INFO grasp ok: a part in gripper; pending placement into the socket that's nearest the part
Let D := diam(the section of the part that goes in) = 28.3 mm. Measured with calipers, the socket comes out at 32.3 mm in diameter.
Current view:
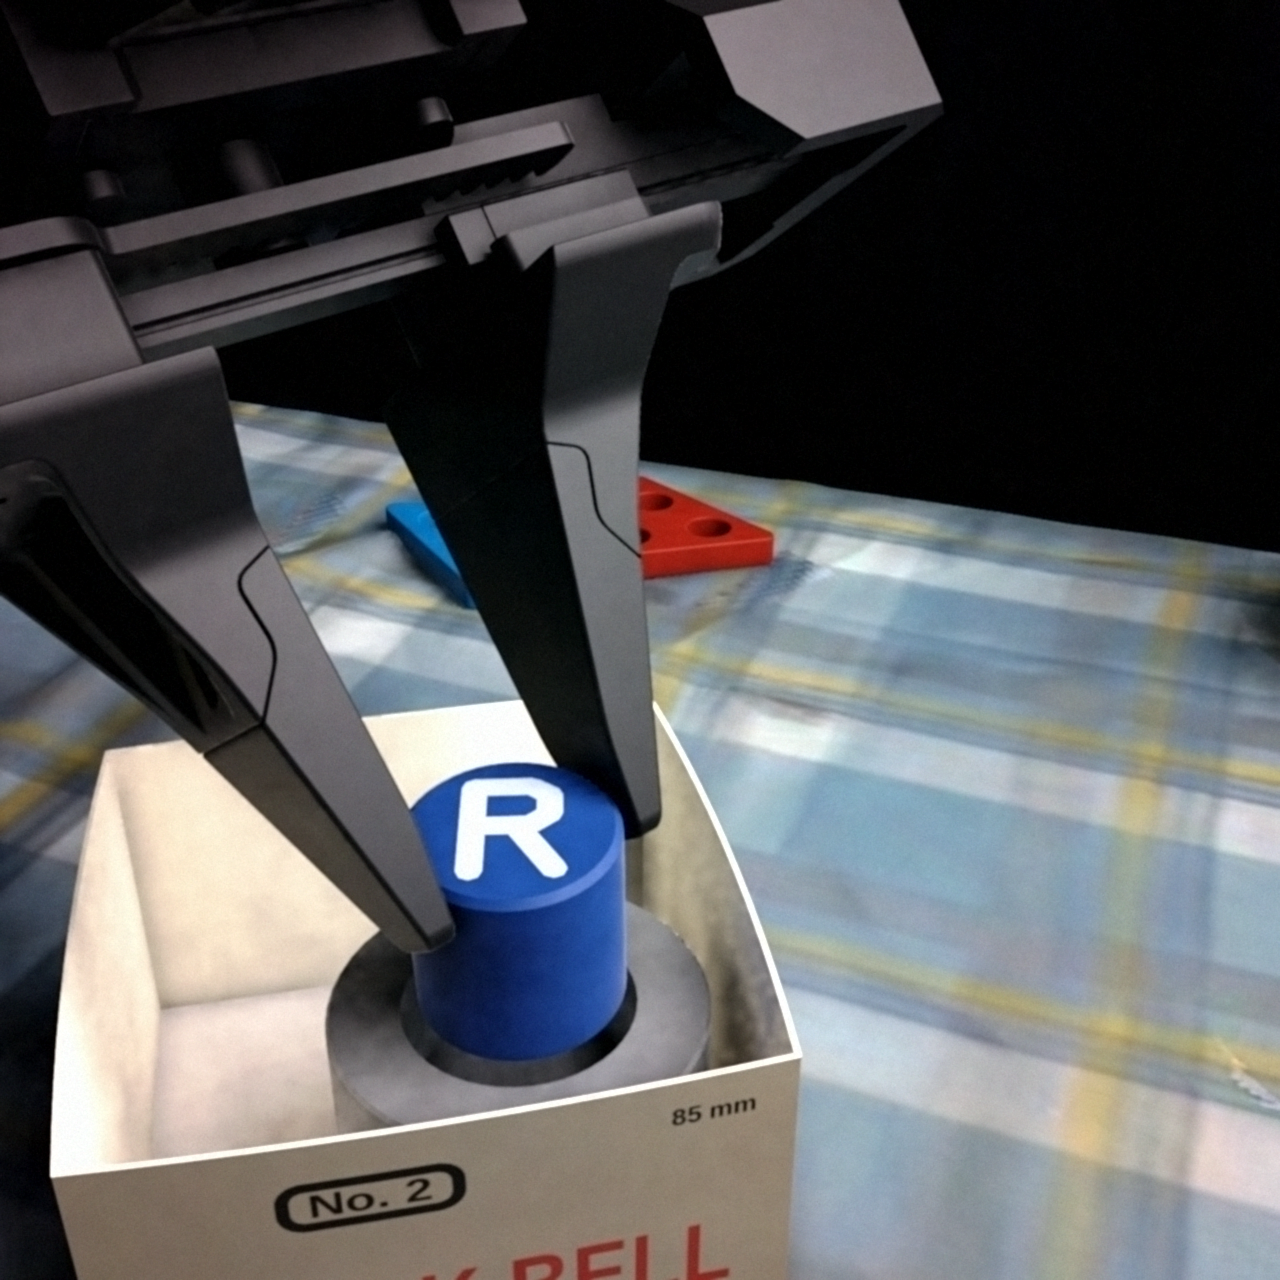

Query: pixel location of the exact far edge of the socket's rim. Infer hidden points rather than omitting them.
(515,923)
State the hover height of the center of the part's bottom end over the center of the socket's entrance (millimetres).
2.7 mm
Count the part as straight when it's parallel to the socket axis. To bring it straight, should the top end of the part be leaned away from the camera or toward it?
Lean it 5 degrees away from the camera.
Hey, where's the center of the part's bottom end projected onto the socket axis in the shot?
(518,985)
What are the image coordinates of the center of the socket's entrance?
(519,1000)
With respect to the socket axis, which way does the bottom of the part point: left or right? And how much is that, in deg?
Right, 1°
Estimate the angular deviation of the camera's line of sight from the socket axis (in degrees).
47°
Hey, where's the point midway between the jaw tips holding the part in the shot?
(540,886)
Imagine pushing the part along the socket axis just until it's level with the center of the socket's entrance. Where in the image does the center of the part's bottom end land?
(523,1000)
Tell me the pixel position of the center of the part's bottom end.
(522,985)
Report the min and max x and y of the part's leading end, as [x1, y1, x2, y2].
[417, 912, 626, 1066]
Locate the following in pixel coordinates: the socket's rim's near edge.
(523,1088)
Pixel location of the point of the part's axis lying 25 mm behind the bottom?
(512,848)
